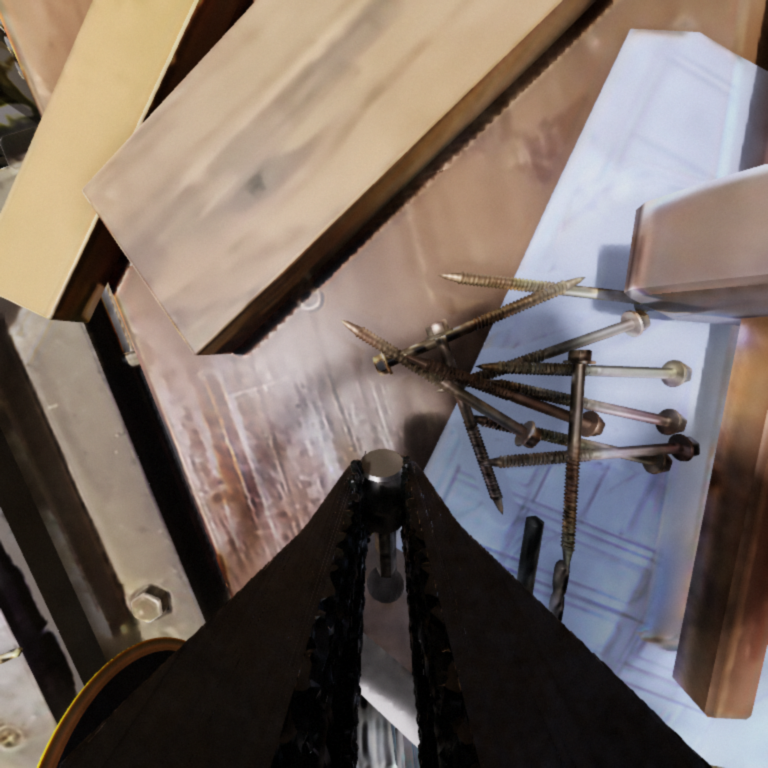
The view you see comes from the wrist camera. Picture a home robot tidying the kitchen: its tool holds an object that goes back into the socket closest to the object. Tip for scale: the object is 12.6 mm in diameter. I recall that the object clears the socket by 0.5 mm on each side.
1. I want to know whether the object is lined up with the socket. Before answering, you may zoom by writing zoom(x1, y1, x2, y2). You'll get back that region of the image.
zoom(280, 440, 510, 670)
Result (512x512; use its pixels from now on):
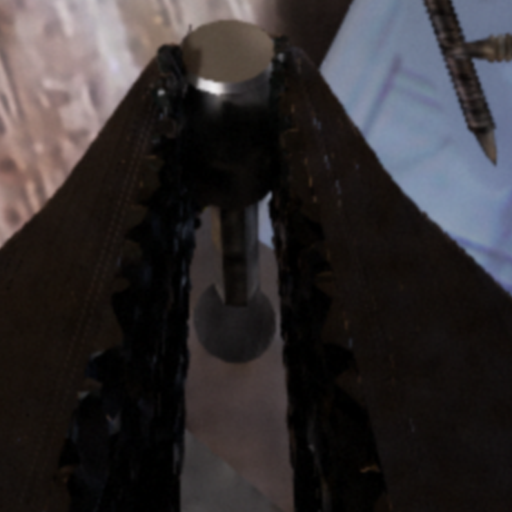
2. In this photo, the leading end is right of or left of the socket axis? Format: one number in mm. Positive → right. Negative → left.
-0.3
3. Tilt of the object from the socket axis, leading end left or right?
Right
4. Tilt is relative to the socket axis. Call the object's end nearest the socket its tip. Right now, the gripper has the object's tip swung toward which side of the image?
Right
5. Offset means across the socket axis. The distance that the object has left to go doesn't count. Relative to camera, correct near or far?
Far
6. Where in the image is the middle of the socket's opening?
(234, 319)
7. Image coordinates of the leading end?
(237, 290)
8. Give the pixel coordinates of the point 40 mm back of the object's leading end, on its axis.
(229, 92)
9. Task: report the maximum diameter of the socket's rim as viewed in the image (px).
87 px
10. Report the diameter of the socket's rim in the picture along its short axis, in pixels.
80 px
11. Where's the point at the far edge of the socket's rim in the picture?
(241, 279)
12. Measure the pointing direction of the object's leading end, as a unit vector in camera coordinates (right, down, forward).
[0.03, 0.87, 0.48]
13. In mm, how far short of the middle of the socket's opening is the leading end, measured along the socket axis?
13.2 mm
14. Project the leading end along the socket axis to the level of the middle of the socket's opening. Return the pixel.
(228, 340)
